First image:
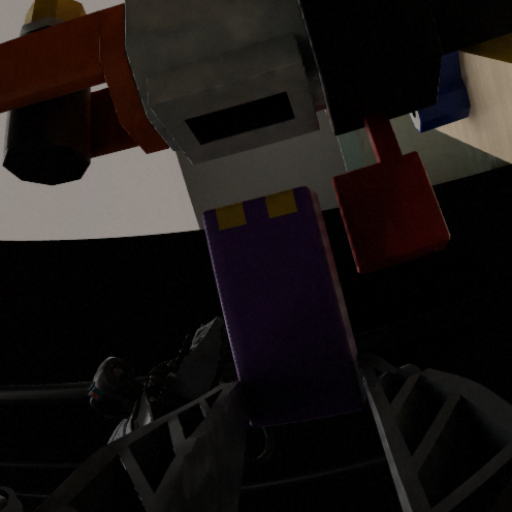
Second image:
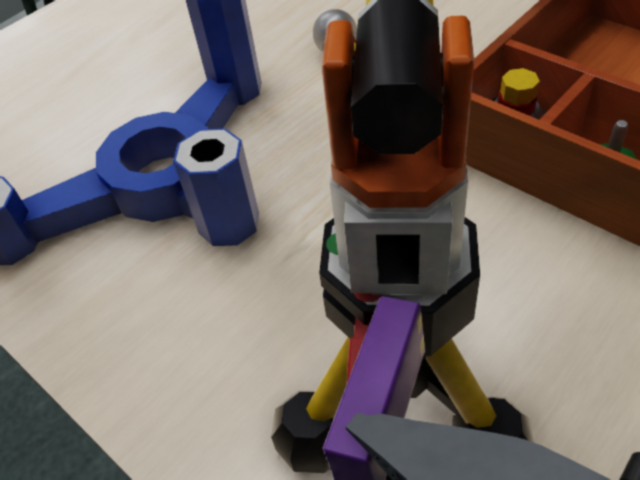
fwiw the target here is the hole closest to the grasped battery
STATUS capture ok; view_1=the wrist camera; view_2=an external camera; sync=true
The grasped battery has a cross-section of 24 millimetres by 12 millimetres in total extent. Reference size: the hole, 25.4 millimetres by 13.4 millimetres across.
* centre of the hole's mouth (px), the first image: (241, 119)
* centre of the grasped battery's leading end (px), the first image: (259, 200)
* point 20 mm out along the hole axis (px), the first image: (256, 193)
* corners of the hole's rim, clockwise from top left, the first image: (183, 120), (286, 90), (295, 119), (200, 145)
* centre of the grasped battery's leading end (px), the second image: (403, 322)
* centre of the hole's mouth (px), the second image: (398, 260)
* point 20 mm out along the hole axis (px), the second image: (397, 313)
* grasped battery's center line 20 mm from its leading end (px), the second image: (384, 379)
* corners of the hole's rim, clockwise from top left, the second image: (375, 234), (420, 234), (419, 284), (377, 284)
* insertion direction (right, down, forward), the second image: [0.08, -0.76, 0.64]
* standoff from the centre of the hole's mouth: 22.7 mm
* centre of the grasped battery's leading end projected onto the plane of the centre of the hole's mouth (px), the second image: (404, 261)
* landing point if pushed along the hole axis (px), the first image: (242, 115)

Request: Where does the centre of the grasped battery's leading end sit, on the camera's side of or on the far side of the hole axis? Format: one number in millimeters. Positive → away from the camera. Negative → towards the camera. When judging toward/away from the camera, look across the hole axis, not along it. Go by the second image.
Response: 0.6

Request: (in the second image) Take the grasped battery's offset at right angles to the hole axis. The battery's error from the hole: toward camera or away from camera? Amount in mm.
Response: Away from camera, 0.6 mm.

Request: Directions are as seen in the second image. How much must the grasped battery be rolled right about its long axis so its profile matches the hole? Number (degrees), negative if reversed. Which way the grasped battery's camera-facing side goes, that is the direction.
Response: 5

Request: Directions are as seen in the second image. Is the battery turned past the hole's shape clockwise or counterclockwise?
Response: counterclockwise

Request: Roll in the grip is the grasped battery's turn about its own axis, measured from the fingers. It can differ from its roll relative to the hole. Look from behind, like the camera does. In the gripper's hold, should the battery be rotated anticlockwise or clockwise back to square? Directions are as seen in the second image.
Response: It should be rotated clockwise by 5 degrees.

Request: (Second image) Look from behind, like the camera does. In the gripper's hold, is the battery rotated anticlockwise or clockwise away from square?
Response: It's rotated anticlockwise by 5 degrees.

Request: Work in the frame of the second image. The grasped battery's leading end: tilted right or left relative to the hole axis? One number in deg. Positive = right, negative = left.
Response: 15

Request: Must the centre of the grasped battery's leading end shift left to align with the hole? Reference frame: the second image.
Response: yes

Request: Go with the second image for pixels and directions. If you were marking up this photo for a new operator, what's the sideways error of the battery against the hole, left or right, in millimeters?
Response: Right, 1.9 mm
